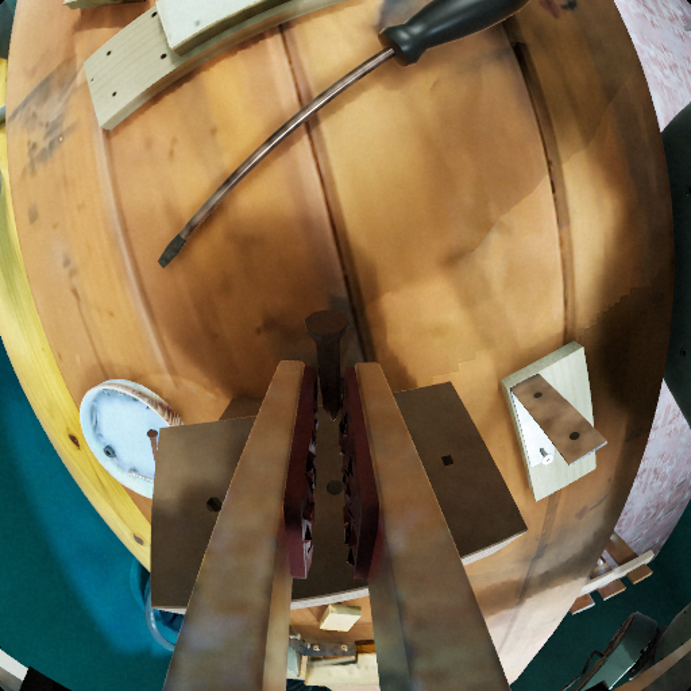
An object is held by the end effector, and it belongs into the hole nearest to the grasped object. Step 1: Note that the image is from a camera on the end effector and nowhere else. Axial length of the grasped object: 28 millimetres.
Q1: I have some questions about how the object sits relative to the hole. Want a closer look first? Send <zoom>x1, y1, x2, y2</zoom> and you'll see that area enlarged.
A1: <zoom>210, 330, 430, 550</zoom>
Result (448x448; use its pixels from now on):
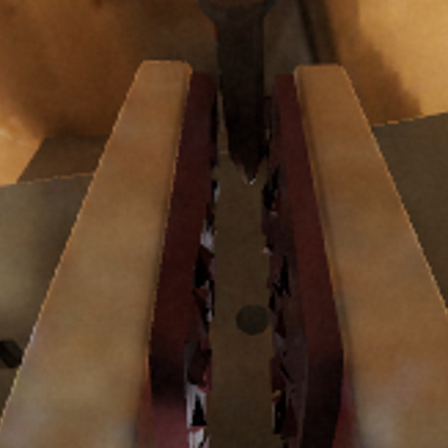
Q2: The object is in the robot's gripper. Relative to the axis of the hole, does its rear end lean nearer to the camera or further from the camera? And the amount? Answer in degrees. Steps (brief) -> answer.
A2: Leading end at (248, 181)
20 mm back along its center line: (239, 47)
If it were straight, that would be at (245, 59)
The difference has a component of 13.1 px further from the camera
At about 7.29 px/mm, that's 13.1 / 7.29 = 1.8 mm
Its rear end leans asin(1.8 / 20) = 5° that way, so its leading end points nearer to the camera
=> 5° further
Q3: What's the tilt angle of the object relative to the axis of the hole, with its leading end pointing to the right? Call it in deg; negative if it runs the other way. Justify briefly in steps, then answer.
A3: Leading end at (248, 181)
20 mm back along its center line: (239, 47)
If it were straight, that would be at (245, 59)
The difference has a component of 4.9 px to the left
At about 10.44 px/mm, that's 4.9 / 10.44 = 0.5 mm
Its rear end leans asin(0.5 / 20) = 1° that way, so its leading end points to the right
=> 1
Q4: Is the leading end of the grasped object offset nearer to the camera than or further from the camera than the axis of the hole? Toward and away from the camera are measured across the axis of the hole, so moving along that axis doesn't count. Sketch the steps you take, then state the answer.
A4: Leading end at (248, 181), hole at (252, 319)
Gap along the axis ≈ 29.0 mm
Pushed straight in, it lands at (252, 289)
Its miss has a component of 30.1 px further from the camera
Scale that way ≈ 5.96 px/mm
Offset = 30.1 / 5.96 = 5.1 mm
=> Further
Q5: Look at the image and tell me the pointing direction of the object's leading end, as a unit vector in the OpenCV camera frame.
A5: [0.02, 0.80, 0.61]
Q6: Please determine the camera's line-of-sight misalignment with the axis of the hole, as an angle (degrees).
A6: 23
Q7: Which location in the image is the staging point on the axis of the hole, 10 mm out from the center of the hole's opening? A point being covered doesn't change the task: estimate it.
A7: (251, 290)
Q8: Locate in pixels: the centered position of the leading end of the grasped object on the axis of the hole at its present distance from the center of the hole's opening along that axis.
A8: (248, 217)
